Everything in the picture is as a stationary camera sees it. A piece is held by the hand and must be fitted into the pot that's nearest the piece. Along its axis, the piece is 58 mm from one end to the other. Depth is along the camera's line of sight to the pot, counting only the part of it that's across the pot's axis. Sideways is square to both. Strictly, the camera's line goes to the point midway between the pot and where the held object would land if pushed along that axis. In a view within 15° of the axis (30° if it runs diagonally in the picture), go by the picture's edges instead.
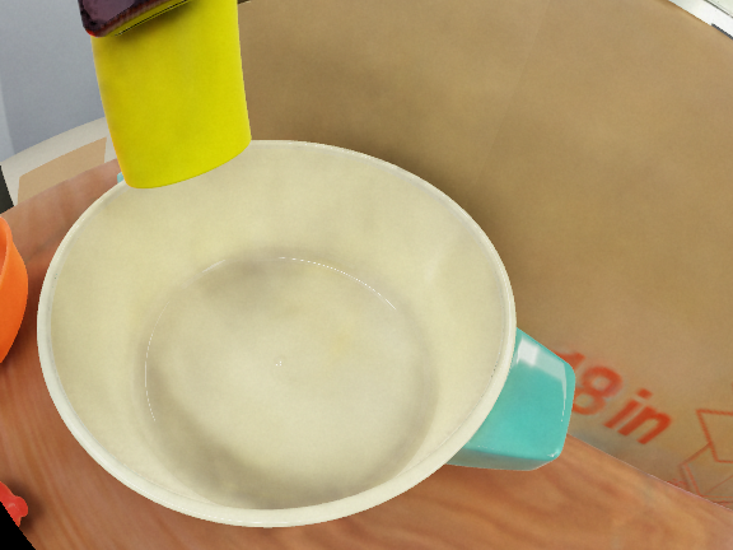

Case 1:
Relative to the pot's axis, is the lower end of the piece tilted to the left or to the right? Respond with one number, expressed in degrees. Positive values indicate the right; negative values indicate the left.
10
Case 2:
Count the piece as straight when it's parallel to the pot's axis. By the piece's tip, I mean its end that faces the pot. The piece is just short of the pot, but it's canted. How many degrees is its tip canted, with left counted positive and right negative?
-10°
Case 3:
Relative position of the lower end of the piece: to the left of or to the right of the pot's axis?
Left
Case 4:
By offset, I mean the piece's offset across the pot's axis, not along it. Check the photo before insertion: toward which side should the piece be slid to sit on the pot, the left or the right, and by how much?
The right, 18 mm
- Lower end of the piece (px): [186, 155]
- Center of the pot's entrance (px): [269, 237]
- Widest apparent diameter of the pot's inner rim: 462 px
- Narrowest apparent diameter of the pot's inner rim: 364 px
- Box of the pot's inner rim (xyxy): [44, 142, 505, 508]
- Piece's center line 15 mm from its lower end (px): [172, 87]
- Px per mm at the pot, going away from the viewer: 2.6
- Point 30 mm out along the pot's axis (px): [270, 117]
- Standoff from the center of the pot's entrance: 21 mm
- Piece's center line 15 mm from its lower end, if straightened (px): [183, 86]
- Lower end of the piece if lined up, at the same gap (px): [269, 156]
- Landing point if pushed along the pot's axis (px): [198, 234]
